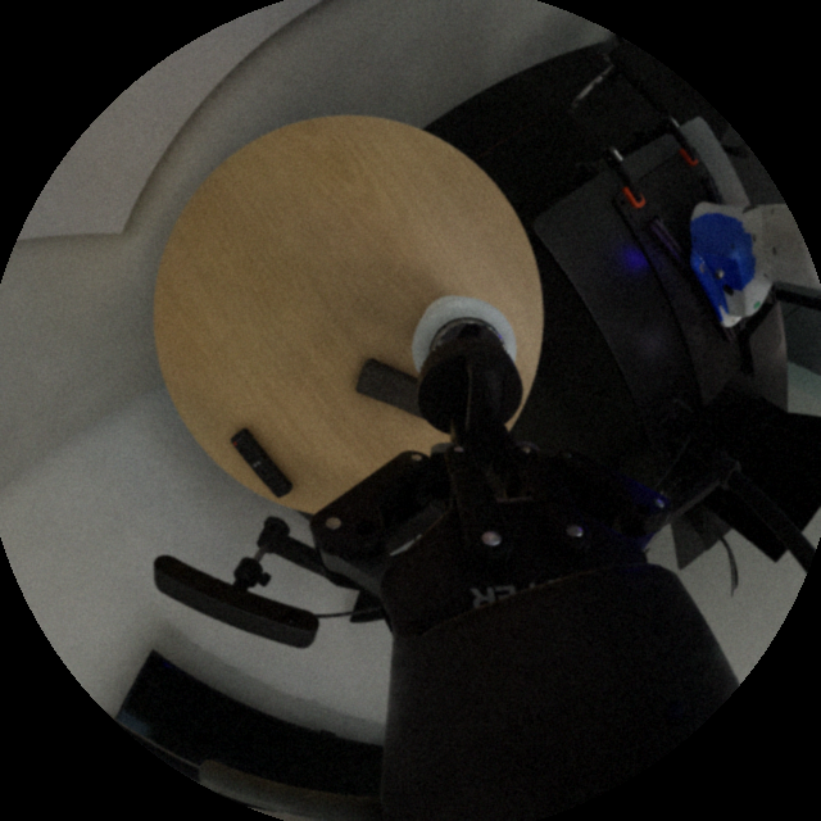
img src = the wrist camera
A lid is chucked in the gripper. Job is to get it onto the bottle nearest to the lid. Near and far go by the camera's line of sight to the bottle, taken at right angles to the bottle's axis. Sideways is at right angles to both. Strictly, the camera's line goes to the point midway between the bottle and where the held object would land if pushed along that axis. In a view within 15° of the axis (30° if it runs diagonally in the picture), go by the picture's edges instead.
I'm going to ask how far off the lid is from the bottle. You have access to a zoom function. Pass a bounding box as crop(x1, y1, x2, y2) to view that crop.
crop(380, 280, 580, 480)
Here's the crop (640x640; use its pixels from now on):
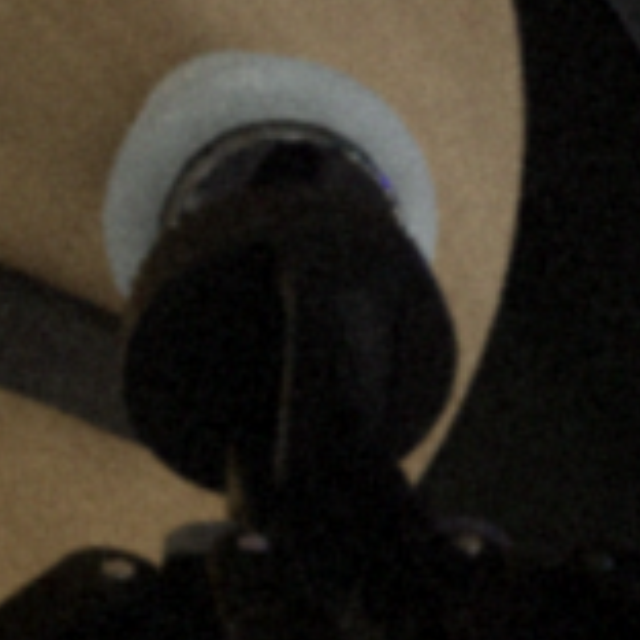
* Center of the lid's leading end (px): (281, 322)
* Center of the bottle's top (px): (288, 256)
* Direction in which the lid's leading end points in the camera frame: [0.04, -0.64, 0.76]
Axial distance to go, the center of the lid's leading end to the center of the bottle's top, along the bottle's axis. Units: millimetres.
Unclear when looking along the axis: roughly 14 to 37 mm. A look from the side would settle it.
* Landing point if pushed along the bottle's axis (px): (273, 299)
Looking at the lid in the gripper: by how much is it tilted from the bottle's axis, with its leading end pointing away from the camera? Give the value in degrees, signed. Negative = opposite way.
-17
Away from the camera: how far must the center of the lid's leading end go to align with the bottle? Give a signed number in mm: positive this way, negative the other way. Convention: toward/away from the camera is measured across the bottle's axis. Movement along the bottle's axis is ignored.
-8.3
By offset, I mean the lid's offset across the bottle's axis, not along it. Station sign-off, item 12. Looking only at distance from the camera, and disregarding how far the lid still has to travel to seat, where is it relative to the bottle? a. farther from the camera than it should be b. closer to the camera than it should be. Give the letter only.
a
